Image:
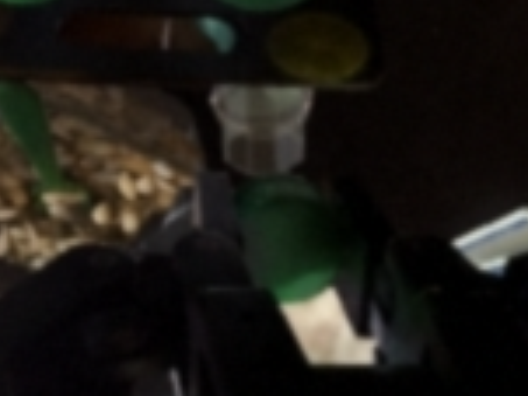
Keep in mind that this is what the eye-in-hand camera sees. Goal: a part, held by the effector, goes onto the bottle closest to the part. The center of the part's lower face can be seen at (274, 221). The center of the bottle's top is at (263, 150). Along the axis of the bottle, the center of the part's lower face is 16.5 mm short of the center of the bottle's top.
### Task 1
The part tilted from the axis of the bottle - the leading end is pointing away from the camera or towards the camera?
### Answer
Away
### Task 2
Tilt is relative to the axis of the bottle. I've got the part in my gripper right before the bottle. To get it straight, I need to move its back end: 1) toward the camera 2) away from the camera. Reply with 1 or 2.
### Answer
2
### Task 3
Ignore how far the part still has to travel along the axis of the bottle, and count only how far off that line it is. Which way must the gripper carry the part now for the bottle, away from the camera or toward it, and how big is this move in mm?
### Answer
Toward the camera, 6.7 mm.
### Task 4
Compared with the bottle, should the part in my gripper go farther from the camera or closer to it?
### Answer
It should go closer to the camera.
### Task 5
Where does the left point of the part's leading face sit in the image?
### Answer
(221, 224)
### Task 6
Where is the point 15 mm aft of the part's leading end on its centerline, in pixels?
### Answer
(285, 245)
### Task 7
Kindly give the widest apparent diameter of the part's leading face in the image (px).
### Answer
105 px
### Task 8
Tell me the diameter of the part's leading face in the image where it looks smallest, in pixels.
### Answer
97 px
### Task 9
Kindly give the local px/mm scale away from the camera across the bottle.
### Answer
2.6
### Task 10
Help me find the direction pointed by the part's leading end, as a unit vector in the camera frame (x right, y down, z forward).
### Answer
[0.01, -0.25, 0.97]
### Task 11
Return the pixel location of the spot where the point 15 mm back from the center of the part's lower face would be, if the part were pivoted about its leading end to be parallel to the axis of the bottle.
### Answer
(276, 276)
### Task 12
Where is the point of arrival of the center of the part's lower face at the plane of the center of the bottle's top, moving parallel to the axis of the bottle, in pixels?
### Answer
(272, 167)
